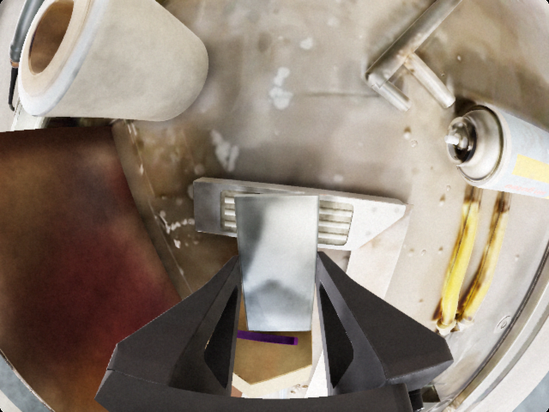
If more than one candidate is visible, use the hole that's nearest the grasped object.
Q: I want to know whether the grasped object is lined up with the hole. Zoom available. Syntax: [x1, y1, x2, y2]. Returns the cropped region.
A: [170, 170, 390, 390]
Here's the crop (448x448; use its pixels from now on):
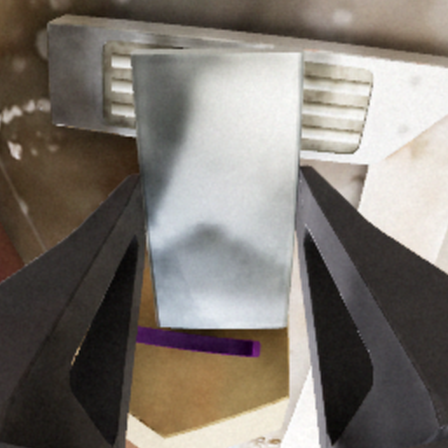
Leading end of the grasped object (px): (221, 322)
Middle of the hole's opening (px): (186, 341)
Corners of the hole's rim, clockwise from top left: (124, 324), (254, 341), (253, 356), (119, 338)
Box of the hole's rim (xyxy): [119, 324, 254, 356]
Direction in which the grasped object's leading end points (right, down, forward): [0.02, 0.96, 0.27]
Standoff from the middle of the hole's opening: 6.0 mm
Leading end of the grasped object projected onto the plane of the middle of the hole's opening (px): (220, 336)
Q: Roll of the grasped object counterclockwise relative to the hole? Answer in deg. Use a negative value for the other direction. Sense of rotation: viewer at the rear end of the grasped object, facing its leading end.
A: +5
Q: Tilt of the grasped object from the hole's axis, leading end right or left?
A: Right
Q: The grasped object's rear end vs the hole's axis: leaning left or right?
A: Left
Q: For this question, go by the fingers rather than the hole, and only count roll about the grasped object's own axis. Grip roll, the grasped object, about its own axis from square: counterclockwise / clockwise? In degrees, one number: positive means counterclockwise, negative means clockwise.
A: -1
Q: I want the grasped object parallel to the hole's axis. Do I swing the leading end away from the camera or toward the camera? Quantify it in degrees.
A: 1° toward
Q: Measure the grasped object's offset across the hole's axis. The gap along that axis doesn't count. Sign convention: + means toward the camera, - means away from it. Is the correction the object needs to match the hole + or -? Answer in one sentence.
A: The correction is +.
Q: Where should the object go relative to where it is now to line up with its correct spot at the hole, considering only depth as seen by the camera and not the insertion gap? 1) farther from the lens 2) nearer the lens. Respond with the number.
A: 2
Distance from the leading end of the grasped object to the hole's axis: 10.2 mm
